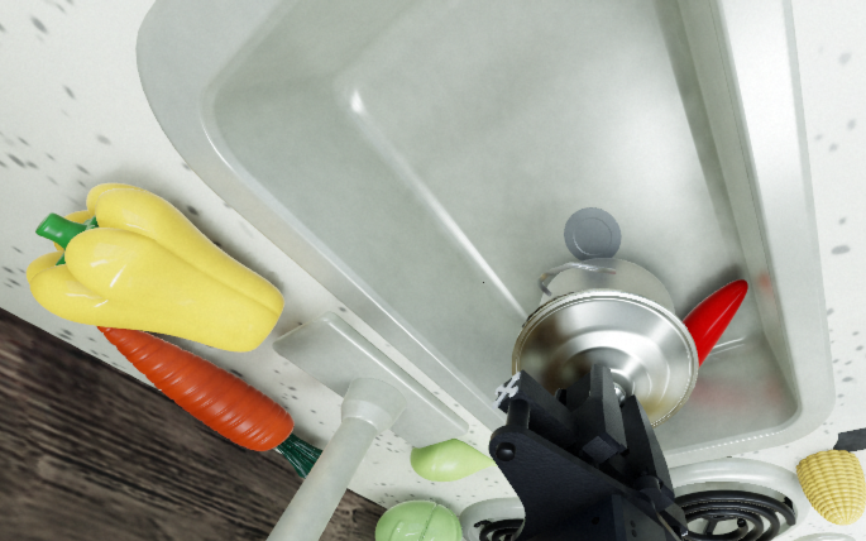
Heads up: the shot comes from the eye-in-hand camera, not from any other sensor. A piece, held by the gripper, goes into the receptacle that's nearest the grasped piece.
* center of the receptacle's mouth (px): [578, 315]
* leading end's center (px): [604, 374]
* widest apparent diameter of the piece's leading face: 186 px
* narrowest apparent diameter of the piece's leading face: 148 px
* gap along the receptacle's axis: 6 mm
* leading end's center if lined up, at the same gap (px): [576, 324]
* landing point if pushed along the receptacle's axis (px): [605, 365]

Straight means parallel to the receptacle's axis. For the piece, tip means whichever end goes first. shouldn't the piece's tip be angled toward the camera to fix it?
yes

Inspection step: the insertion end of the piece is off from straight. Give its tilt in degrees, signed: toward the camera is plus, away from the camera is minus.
-7°

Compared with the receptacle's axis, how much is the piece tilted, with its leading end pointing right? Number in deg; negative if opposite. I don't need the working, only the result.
-3

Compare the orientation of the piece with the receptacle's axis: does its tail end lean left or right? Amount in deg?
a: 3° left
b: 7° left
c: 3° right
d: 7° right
c

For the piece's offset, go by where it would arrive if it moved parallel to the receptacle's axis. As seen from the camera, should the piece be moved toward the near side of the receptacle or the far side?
near

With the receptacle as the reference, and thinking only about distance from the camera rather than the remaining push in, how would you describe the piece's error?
Further from the camera than the target
